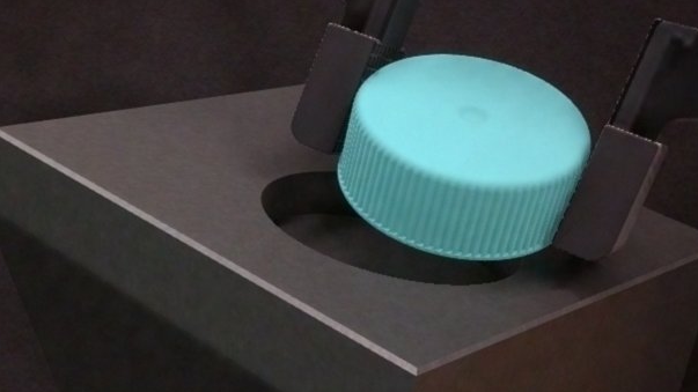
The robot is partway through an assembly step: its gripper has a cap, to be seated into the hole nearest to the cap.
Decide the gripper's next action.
Swing the cap's tail end 16.4° away from the camera, pivoting on its leading end. Move the cap 7 mm left and 4 mm towards the camera. Then slide it straight in.

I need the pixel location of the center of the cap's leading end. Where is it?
(454, 185)

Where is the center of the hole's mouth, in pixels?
(391, 223)

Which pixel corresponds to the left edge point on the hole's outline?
(263, 189)

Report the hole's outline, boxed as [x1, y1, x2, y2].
[260, 171, 523, 285]

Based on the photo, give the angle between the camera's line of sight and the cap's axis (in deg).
55.3°

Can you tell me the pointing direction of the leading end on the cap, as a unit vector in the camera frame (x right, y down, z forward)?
[-0.07, 0.74, 0.67]

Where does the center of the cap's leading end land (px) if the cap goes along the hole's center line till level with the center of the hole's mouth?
(441, 228)

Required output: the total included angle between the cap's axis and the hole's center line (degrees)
16.4°
